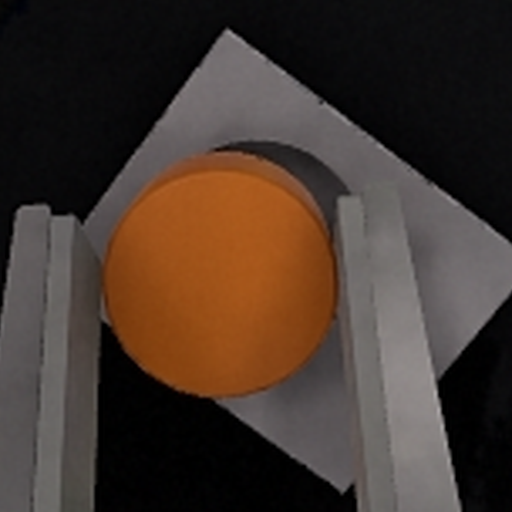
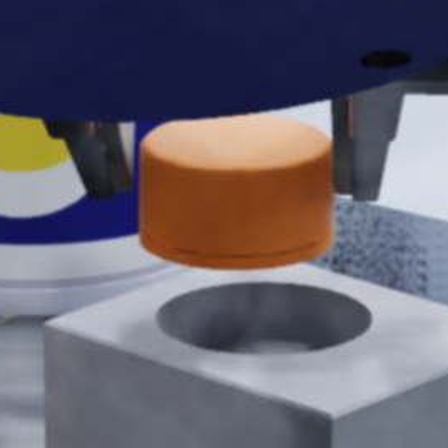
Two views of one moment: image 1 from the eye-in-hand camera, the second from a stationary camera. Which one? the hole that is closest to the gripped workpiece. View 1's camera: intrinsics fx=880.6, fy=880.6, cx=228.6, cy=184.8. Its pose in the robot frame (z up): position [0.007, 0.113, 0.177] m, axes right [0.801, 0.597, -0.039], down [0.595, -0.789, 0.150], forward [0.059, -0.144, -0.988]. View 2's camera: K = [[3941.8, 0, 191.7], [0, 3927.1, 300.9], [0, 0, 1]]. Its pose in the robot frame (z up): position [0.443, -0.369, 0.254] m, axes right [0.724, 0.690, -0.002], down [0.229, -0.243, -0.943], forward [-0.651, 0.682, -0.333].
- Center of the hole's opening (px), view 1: (256,247)
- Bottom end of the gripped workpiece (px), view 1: (224,256)
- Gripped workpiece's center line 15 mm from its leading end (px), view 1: (220,281)
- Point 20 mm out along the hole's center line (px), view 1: (255,278)
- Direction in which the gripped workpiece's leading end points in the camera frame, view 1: [0.04, -0.15, 0.99]
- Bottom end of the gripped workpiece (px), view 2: (236,241)
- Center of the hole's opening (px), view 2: (263,317)
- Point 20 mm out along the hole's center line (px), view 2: (264,203)
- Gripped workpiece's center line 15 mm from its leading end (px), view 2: (236,155)
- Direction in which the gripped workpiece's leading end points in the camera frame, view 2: [0.00, 0.94, 0.33]
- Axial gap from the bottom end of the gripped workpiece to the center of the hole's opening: 12.8 mm
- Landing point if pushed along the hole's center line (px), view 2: (236,313)
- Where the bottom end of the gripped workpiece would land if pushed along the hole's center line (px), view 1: (228,239)
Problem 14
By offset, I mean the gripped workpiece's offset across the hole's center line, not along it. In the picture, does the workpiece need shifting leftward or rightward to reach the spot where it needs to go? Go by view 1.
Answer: It needs shifting rightward.
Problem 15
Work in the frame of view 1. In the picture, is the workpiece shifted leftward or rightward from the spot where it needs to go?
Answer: It's shifted leftward.
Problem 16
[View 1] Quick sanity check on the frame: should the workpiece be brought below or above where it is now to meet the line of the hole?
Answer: Below
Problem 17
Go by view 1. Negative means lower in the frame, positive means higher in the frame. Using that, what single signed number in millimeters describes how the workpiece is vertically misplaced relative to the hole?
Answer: +1.5 mm
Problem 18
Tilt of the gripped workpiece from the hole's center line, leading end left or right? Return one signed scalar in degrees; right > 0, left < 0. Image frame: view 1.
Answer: -0.2
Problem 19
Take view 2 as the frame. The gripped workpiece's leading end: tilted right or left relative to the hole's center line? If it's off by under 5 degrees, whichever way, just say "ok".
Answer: ok
